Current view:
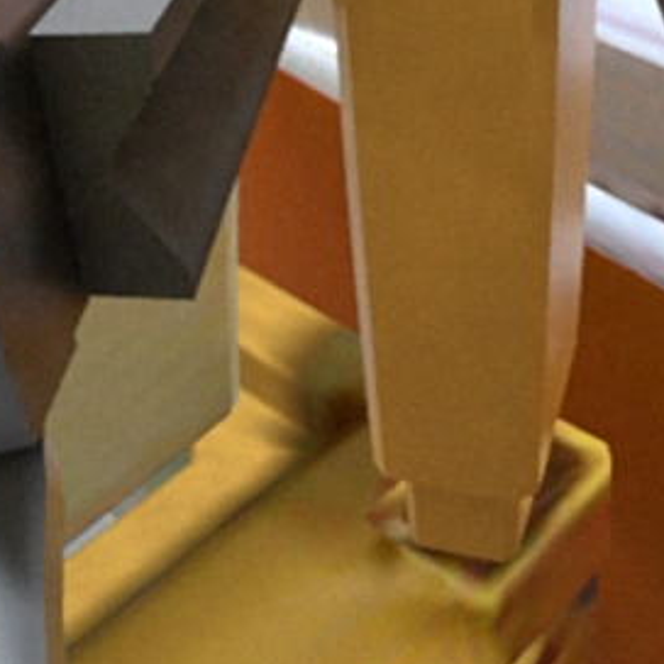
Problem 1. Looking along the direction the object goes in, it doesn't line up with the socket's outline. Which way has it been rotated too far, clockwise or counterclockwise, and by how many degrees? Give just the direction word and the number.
counterclockwise 26.1
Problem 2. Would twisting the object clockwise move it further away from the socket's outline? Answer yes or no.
No
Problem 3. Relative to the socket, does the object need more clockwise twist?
Yes.
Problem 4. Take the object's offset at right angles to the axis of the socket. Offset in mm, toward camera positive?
5.0 mm
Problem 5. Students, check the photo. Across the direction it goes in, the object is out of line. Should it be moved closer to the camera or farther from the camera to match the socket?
Farther
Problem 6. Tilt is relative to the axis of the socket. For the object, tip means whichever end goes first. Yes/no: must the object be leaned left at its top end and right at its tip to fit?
yes
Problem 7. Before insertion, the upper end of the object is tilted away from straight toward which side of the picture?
Right
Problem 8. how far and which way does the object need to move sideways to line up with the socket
1.0 mm right
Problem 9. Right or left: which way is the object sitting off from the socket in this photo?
left
